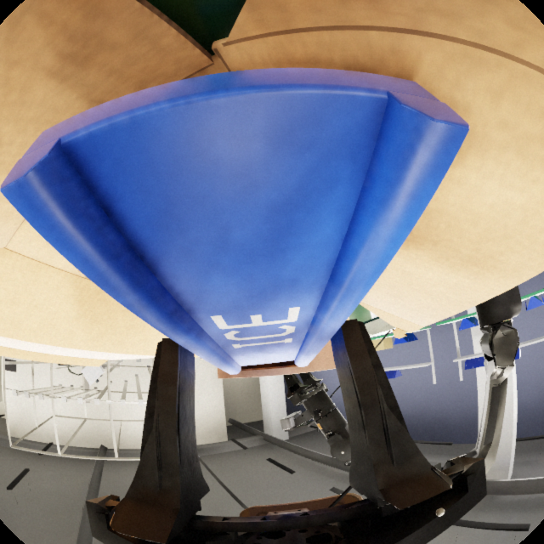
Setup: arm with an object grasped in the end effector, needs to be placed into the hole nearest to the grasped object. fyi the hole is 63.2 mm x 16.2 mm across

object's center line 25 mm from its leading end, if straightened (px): (267, 362)
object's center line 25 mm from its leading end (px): (266, 356)
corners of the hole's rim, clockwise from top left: (230, 351), (307, 345), (309, 365), (231, 371)
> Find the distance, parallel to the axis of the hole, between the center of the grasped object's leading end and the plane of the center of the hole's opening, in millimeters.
Hard to tell when looking along the axis: roughly 4 to 26 mm. A look from the side would settle it.
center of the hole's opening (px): (269, 359)
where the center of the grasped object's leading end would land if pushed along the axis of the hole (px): (267, 361)
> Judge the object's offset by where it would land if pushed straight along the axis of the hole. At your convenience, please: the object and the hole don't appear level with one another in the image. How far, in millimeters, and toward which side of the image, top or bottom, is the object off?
Toward the bottom, 2.2 mm
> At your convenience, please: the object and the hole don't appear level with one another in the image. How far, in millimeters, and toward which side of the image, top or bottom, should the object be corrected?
Toward the top, 2.2 mm
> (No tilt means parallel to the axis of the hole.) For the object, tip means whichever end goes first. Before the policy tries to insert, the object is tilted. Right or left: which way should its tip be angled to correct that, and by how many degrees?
Left, 2 degrees
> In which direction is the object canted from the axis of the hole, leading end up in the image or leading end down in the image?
down
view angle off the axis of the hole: 0°
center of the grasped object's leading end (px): (267, 361)
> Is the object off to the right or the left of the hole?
It's off to the left.
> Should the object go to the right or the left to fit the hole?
It should go to the right.
